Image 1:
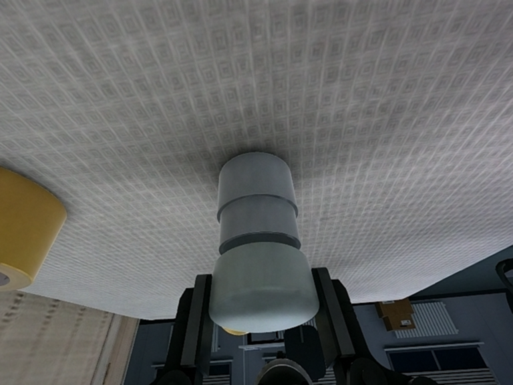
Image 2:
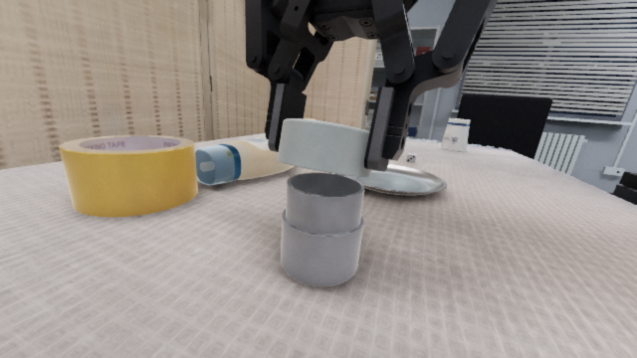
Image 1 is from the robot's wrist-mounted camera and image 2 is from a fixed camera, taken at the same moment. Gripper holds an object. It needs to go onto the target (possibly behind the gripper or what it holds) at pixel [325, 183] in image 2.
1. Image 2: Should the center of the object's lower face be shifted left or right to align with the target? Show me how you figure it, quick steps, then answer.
Leading end at (323, 168), target at (325, 183)
Gap along the axis ≈ 9.7 mm
Pushed straight on, it lands at (322, 184)
Its miss has a component of 3.4 px left
Scale that way ≈ 1.75 px/mm
Offset = 3.4 / 1.75 = 1.9 mm
Final answer: right
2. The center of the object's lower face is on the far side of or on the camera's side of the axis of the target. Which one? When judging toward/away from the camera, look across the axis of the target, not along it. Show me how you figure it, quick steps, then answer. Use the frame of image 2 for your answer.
Image 2: leading end at (323, 168), target at (325, 183)
Image 1: leading end at (261, 270), target at (260, 250)
Let g be the gap along the axis, d the offset away from image 2's camera, and s the offset to the right in image 2
s ≈ -1.9 mm
In image 2 it looks 7.9 mm out along the axis: 0.95 g + 0.3 d = 7.9
In image 1 it looks 10.7 mm out along the axis: 0.93 g - 0.34 d - 0.16 s = 10.7
Solving: g = 9.6 mm, d = -4.2 mm
Final answer: camera's side
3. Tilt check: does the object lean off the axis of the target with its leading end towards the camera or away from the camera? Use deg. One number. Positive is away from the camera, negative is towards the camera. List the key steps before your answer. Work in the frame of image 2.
If it were straight, the object would be seen about 76° from end-on
It's seen about 87° from end-on
Its back end leans 87 - 76 = 11° away from the camera, so its leading end points towards the camera
Final answer: -11
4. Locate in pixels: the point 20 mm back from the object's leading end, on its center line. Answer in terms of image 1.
(264, 309)
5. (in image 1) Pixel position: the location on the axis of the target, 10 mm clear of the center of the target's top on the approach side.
(261, 268)
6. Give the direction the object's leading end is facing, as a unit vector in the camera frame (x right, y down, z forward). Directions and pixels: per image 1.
[-0.05, -0.66, 0.75]
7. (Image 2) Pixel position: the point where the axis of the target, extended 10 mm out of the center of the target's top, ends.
(327, 166)
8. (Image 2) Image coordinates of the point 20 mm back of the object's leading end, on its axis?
(329, 132)
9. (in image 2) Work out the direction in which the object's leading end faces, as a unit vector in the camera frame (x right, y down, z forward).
[-0.17, 0.98, 0.10]
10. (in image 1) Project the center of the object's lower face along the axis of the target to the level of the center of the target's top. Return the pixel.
(260, 253)
